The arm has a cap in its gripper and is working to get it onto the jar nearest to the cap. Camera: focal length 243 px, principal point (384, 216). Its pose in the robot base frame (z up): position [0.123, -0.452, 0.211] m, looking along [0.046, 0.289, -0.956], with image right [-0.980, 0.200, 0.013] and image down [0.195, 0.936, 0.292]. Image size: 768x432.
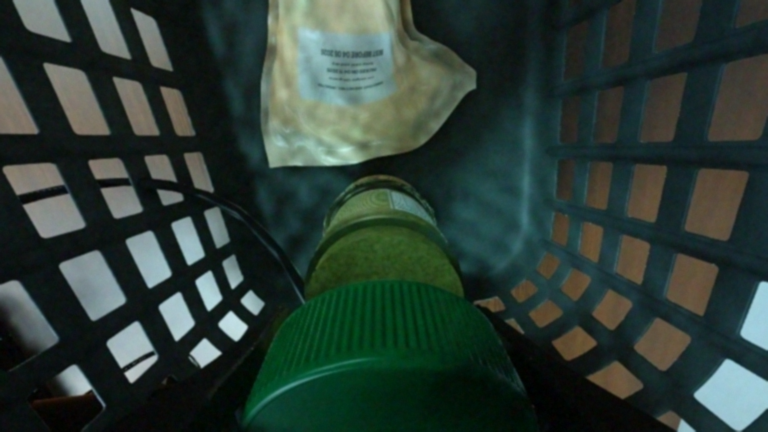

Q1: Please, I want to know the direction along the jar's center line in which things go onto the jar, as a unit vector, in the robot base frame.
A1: [0.00, 0.00, -1.00]
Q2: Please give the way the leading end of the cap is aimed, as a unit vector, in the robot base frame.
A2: [-0.01, -0.11, -0.99]
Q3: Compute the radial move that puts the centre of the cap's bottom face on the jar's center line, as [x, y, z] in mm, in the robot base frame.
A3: [-1.0, -4.4, 0.0]
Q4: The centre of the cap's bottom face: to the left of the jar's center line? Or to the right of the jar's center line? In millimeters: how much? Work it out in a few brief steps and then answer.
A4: Leading end at (386, 370), jar at (385, 310)
Gap along the axis ≈ 20.7 mm
Pushed straight on, it lands at (384, 320)
Its miss has a component of 0.5 px to the left
Scale that way ≈ 2.7 px/mm
Offset = 0.5 / 2.7 = 0.2 mm
Answer: Left, 0.2 mm
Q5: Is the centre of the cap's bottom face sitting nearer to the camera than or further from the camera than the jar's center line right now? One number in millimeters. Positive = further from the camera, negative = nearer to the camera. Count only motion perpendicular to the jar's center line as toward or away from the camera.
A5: 4.5
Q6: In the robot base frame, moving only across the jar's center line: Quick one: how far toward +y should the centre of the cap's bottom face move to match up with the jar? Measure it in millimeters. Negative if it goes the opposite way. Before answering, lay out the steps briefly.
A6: Move to the right ≈ 0.2 mm, along [-0.98, 0.18, 0.00]
Move further from the camera ≈ -4.5 mm, along [0.18, 0.98, 0.00]
y: 0.2 × 0.18 + -4.5 × 0.98 = -4.4 mm
Answer: -4.4
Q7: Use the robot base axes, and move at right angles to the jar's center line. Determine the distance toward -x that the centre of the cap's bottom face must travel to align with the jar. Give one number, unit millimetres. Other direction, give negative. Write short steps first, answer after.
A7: Move to the right ≈ 0.2 mm, along [-0.98, 0.18, 0.00]
Move further from the camera ≈ -4.5 mm, along [0.18, 0.98, 0.00]
x: 0.2 × -0.98 + -4.5 × 0.18 = -1.0 mm
Answer: 1.0
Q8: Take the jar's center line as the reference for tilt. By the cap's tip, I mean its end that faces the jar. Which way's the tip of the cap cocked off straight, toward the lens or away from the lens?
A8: Toward
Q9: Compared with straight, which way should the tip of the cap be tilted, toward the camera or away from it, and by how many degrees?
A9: Away from the camera, 6°
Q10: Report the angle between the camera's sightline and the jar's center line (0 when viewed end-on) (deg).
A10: 38°
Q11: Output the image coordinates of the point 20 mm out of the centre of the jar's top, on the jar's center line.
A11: (386, 356)
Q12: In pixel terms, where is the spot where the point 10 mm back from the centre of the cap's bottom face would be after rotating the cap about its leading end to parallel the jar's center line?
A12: (387, 406)
